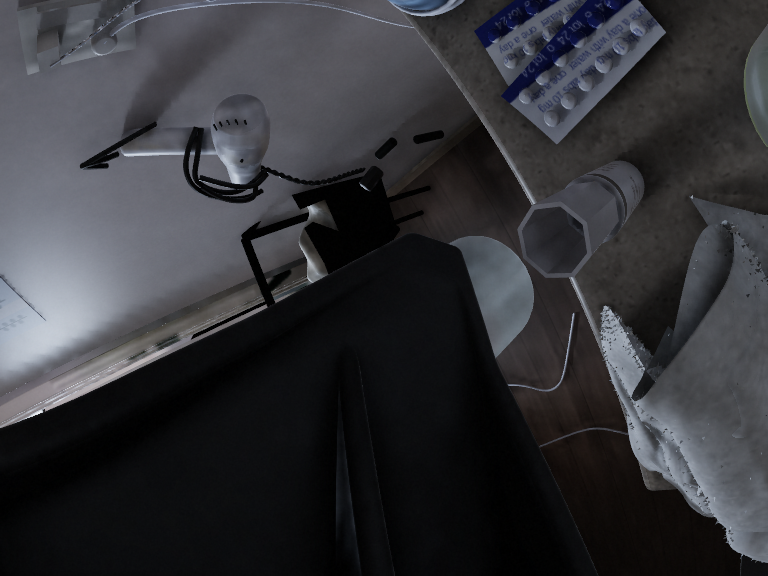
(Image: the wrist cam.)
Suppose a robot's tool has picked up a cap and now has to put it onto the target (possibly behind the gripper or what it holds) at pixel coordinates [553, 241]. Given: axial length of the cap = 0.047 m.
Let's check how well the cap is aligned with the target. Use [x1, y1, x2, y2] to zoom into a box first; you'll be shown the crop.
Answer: [390, 160, 660, 430]
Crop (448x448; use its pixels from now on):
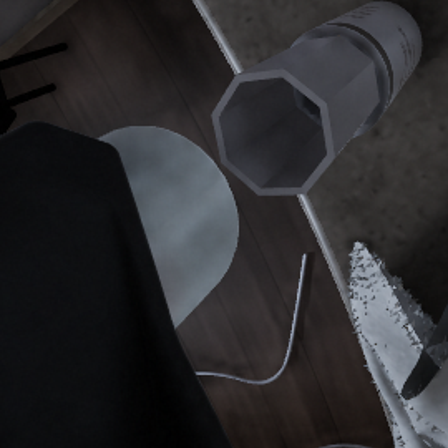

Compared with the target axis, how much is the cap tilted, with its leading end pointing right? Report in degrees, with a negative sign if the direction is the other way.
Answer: -1

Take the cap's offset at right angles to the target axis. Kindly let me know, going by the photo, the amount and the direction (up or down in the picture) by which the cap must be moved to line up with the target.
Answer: Up, 9.6 mm

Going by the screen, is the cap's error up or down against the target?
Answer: The error is down on the screen.
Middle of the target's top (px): [271, 134]
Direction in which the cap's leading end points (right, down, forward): [0.68, -0.36, 0.64]
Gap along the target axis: 23.2 mm
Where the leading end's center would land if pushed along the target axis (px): [219, 166]
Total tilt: 1°
